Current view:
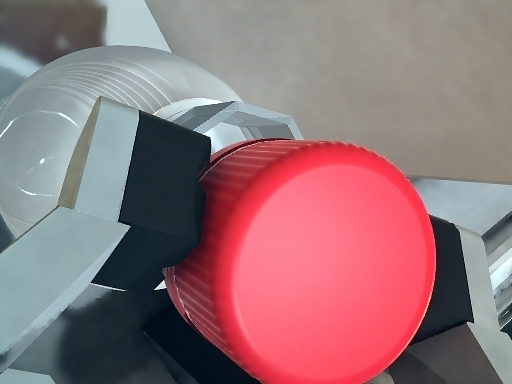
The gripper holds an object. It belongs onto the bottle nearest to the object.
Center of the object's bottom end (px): (263, 245)
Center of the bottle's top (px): (249, 185)
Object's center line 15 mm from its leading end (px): (312, 262)
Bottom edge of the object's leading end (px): (239, 349)
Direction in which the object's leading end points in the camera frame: [-0.39, -0.07, 0.92]
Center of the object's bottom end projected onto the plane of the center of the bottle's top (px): (247, 239)
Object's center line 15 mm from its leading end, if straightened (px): (319, 263)

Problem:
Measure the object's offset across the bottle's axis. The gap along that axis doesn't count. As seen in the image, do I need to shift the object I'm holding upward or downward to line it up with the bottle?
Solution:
upward

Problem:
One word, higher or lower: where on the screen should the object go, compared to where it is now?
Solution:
higher

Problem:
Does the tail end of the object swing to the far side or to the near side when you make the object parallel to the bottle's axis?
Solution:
Far side

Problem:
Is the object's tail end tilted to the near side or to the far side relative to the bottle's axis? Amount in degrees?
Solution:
4 degrees to the near side
